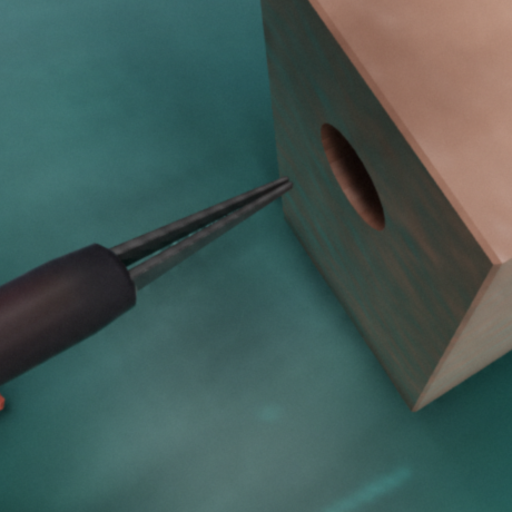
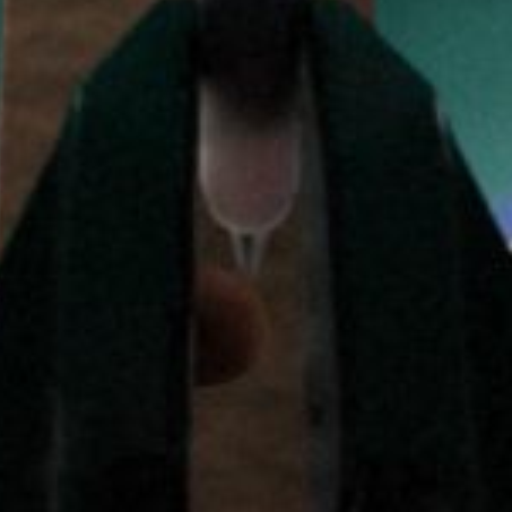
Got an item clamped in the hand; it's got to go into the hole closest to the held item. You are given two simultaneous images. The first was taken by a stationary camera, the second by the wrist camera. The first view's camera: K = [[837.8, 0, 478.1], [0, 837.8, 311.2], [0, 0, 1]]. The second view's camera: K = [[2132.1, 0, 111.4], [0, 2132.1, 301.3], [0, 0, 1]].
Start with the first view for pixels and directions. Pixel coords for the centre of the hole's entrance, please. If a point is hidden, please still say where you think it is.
(352, 178)
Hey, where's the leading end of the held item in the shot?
(290, 181)
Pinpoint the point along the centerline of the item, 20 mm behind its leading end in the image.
(140, 261)
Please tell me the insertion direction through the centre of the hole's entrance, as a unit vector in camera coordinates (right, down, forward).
[0.81, -0.50, 0.31]
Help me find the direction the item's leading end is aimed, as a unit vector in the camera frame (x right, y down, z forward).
[0.73, -0.51, 0.45]
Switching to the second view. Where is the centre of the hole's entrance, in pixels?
(201, 325)
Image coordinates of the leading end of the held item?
(248, 275)
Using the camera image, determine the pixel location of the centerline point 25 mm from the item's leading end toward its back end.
(249, 186)
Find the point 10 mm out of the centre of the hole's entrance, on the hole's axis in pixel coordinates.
(207, 282)
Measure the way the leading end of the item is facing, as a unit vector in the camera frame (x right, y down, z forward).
[0.06, 0.32, 0.95]
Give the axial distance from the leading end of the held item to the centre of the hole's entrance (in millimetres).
5.8 mm
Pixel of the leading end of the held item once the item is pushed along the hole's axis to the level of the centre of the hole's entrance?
(244, 300)
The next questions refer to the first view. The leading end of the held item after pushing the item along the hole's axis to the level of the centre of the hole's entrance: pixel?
(331, 160)
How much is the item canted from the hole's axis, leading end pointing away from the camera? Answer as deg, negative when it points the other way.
9
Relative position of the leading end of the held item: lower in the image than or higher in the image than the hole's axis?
higher
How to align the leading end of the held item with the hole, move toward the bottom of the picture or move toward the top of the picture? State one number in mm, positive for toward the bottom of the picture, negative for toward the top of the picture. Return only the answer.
3.1
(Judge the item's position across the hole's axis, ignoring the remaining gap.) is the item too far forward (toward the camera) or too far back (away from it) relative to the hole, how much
too far back, 4.6 mm
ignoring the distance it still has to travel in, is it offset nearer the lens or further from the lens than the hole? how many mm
further from the lens, 4.6 mm
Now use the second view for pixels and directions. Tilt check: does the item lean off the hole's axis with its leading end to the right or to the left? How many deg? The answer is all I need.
right, 3°
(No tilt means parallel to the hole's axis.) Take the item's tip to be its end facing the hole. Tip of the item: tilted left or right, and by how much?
Right by 3°
